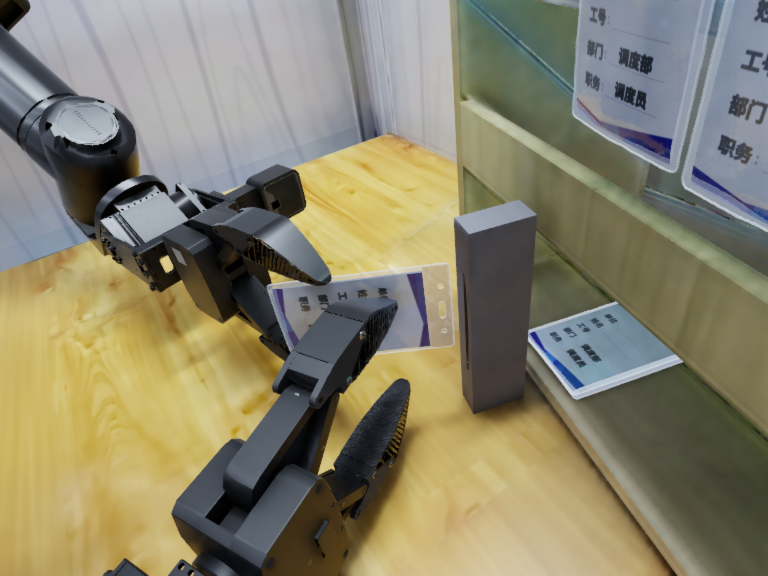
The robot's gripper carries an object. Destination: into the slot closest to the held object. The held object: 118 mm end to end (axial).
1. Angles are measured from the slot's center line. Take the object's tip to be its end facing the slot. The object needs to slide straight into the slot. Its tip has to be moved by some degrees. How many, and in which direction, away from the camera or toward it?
11 degrees, away from the camera.

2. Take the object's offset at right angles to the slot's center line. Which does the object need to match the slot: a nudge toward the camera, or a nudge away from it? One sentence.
It needs a nudge away from the camera.

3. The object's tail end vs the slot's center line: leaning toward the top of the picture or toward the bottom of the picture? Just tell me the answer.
Up

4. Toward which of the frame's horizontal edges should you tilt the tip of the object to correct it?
Toward the top edge

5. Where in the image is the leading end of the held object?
(452, 307)

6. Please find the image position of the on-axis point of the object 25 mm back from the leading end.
(415, 312)

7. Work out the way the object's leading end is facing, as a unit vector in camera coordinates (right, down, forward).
[0.99, -0.12, -0.07]

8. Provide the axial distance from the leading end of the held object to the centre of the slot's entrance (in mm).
8.8

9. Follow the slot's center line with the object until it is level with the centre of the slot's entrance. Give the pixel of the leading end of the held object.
(464, 304)

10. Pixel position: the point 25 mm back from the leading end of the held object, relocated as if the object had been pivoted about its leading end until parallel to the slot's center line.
(417, 318)
